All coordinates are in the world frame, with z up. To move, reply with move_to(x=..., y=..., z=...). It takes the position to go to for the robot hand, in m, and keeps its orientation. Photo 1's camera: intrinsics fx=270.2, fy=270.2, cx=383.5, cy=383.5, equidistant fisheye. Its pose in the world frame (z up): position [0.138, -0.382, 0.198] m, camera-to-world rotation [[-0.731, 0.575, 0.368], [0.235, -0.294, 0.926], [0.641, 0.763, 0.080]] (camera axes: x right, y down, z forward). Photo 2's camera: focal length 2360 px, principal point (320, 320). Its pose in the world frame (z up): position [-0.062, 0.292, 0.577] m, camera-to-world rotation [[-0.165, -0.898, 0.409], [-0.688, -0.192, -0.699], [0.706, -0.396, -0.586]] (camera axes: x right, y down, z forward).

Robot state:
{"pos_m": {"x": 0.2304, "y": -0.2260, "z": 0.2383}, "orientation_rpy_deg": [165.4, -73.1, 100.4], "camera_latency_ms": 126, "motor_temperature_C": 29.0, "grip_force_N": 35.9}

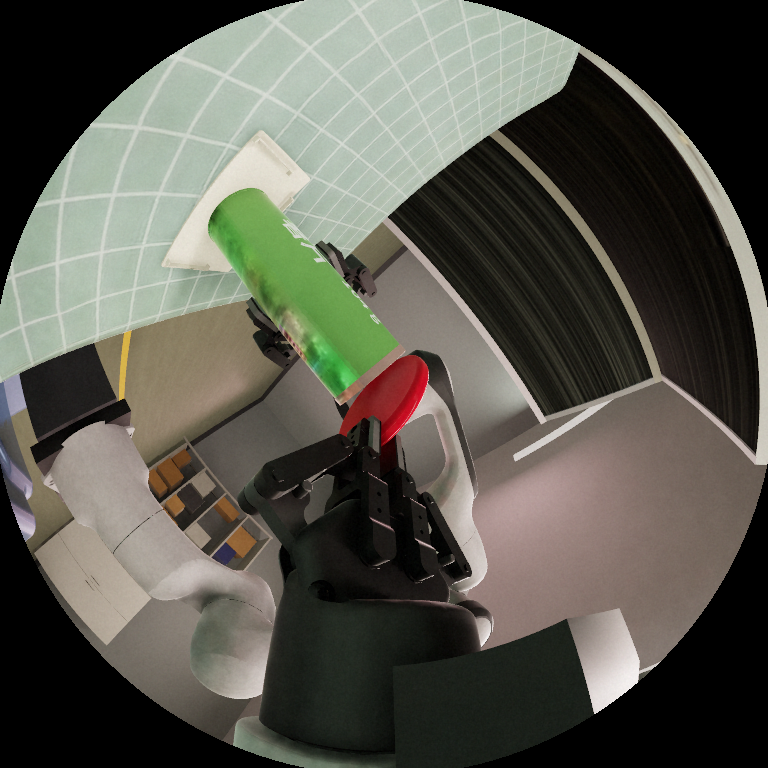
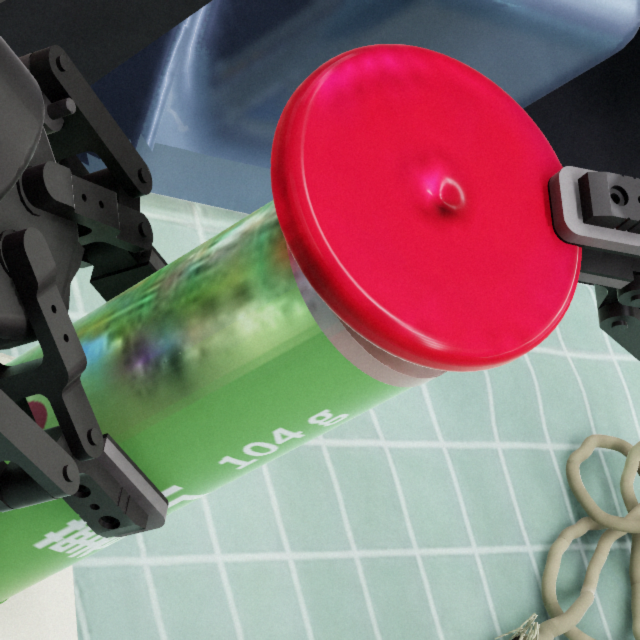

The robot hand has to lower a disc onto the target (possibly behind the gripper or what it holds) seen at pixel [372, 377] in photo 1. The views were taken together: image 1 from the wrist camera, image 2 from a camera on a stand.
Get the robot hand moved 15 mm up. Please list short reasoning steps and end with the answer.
Now at {"x": 0.2304, "y": -0.2260, "z": 0.2383}
Move by {"x": 0.0000, "y": 0.0000, "z": 0.0150}
x: 0.2304 + 0.0000 = 0.2304
y: -0.2260 + 0.0000 = -0.2260
z: 0.2383 + 0.0150 = 0.2533
Answer: move_to(x=0.2304, y=-0.2260, z=0.2533)
